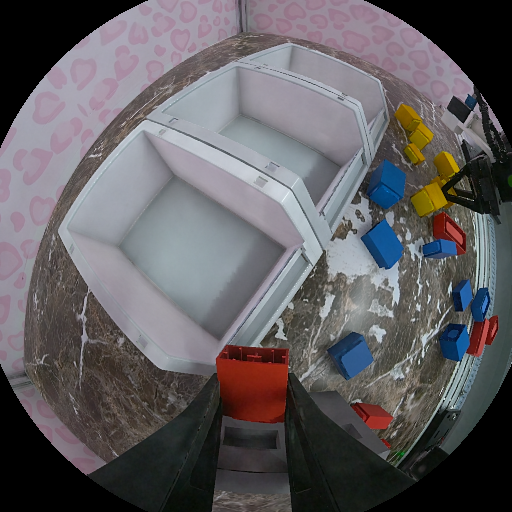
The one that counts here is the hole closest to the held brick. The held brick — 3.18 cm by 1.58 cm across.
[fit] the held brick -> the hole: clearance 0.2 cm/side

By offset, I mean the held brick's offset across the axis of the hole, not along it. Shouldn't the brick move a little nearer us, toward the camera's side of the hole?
No

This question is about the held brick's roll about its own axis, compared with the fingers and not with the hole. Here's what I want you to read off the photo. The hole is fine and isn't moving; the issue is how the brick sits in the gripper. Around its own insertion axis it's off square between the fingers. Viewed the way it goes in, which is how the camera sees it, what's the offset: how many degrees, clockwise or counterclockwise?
10 degrees clockwise

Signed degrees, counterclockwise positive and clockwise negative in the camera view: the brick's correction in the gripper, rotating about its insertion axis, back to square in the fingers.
10°

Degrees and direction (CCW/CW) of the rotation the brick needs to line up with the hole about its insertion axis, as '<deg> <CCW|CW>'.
10 CCW

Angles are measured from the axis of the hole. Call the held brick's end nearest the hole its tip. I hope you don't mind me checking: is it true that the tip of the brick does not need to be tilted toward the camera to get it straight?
No

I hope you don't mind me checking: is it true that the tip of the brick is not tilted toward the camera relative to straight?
Yes

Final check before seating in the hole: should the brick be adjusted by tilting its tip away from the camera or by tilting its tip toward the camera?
It should be adjusted by tilting its tip 11° toward the camera.

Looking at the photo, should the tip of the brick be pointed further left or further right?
It should be pointed further left.

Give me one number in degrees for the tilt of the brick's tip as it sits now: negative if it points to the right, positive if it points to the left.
-5°
